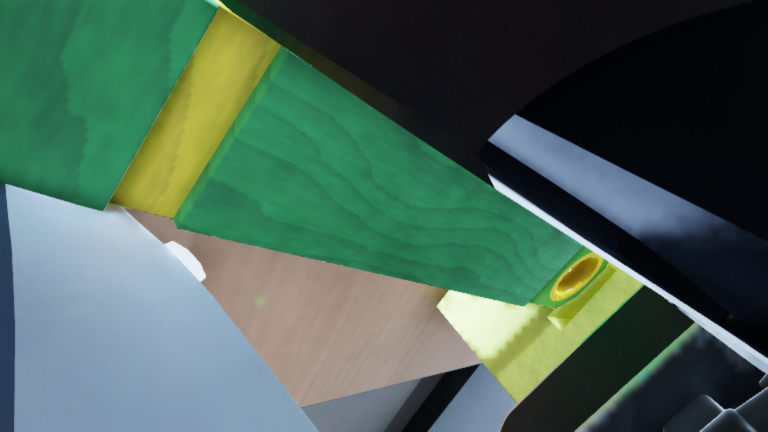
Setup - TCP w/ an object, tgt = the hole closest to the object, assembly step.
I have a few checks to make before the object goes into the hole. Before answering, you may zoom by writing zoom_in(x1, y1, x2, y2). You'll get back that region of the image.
zoom_in(340, 70, 700, 430)
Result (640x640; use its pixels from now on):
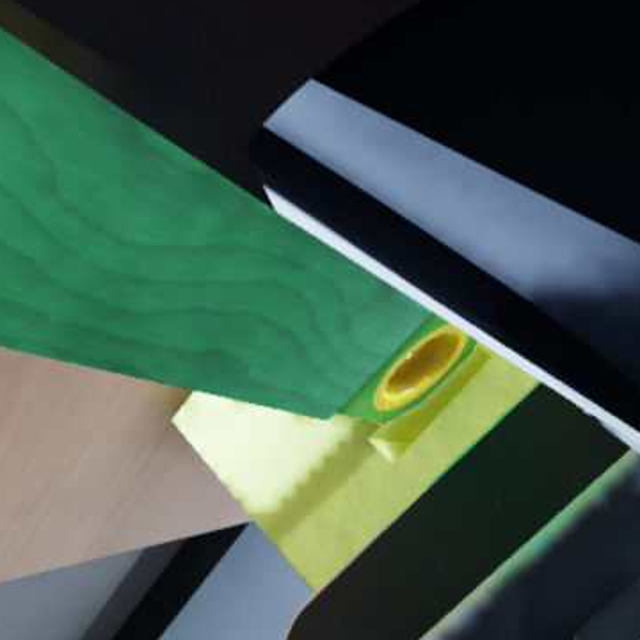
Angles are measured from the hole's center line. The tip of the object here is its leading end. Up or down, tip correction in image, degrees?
Up 4°
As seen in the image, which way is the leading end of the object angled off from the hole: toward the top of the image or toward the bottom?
bottom
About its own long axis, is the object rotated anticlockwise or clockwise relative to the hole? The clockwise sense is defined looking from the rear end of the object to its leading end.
Clockwise
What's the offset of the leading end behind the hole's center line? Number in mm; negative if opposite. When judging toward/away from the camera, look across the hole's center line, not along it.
-2.0
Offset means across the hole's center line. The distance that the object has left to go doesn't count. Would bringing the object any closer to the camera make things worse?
Yes
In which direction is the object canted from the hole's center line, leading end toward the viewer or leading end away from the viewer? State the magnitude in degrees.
Away, 1 degree
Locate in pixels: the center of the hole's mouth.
(427, 399)
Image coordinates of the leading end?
(435, 367)
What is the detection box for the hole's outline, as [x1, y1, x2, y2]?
[368, 333, 491, 464]
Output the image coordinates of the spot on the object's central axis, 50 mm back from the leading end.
(323, 320)
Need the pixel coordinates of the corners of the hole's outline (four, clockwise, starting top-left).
(462, 333), (491, 356), (393, 464), (368, 439)
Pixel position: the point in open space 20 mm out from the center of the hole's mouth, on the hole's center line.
(385, 394)
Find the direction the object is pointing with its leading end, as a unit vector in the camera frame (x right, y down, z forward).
[0.64, 0.23, 0.73]
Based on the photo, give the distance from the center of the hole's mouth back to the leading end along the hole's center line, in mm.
3.4 mm
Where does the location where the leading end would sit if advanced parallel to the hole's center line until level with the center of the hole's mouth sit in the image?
(441, 368)
